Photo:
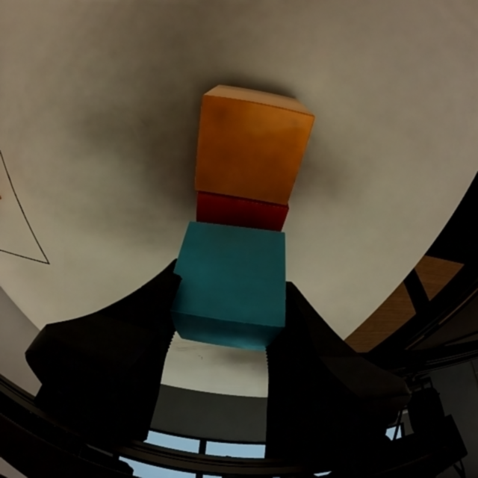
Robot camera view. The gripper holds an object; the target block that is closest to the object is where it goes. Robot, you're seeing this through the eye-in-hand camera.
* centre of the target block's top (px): (236,235)
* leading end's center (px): (234,253)
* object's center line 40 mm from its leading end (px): (222,336)
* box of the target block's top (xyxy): [194, 192, 290, 269]
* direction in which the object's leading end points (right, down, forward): [0.11, -0.78, 0.62]
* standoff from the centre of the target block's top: 5.8 mm
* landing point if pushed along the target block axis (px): (235,245)
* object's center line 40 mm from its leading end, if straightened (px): (225,330)
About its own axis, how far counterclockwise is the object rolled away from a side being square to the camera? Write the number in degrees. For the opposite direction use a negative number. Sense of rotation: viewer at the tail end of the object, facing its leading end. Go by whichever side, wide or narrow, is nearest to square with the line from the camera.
+2
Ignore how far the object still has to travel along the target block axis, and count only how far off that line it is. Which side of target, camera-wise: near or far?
Far.
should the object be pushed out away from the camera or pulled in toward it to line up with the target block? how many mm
pulled in toward the camera, 6.3 mm
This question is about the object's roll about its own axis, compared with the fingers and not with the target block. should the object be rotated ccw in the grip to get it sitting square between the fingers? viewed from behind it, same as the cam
no
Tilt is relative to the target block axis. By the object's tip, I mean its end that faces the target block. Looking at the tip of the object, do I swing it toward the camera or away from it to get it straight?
Away
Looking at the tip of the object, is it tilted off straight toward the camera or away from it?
Toward
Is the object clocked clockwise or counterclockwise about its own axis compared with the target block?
counterclockwise
